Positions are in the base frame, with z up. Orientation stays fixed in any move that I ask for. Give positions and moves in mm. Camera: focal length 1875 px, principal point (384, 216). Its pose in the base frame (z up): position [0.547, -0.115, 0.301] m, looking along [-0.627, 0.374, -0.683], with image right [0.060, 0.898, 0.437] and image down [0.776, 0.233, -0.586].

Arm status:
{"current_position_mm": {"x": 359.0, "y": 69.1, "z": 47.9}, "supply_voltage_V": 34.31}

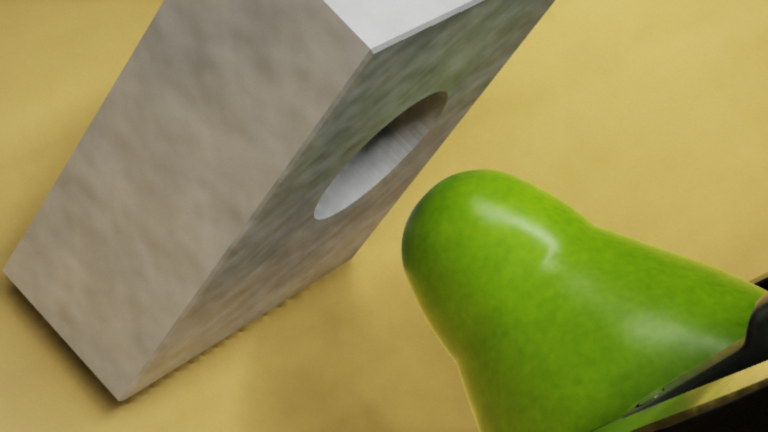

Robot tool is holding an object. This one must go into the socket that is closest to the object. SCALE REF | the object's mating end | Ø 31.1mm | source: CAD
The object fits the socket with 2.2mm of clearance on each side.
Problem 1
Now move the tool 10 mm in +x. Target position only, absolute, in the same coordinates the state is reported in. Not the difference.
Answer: {"x": 369.0, "y": 69.1, "z": 47.9}
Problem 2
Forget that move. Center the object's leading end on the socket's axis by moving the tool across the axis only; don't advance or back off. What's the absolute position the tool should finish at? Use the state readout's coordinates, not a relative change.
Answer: {"x": 358.6, "y": 69.5, "z": 45.5}
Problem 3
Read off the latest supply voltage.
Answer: 34.31 V
